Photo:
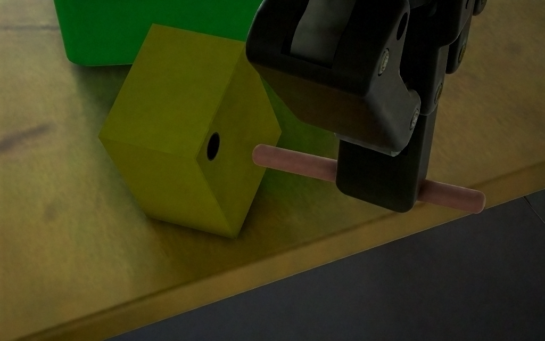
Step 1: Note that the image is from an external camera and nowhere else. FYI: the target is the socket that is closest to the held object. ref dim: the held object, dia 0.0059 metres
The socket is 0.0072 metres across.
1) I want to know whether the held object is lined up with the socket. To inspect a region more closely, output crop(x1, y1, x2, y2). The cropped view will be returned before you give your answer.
crop(190, 60, 360, 230)
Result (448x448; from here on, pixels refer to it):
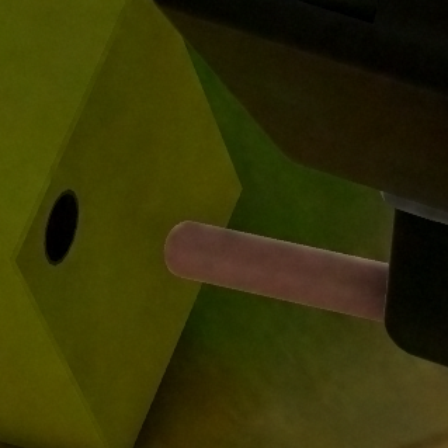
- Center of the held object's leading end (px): x=169, y=245
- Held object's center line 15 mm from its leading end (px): x=301, y=274
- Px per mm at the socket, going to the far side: 3.8
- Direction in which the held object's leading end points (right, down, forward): [-0.91, -0.20, 0.37]
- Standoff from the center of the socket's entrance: 11.6 mm
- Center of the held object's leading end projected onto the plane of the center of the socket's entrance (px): x=69, y=222
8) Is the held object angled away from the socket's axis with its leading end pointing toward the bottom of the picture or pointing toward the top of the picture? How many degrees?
Down, 1°
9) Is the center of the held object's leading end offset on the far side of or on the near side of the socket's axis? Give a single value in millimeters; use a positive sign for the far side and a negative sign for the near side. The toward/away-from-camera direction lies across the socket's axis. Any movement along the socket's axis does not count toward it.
1.8
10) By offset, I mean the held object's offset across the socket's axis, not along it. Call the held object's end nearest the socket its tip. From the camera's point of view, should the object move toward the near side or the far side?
Toward the near side.
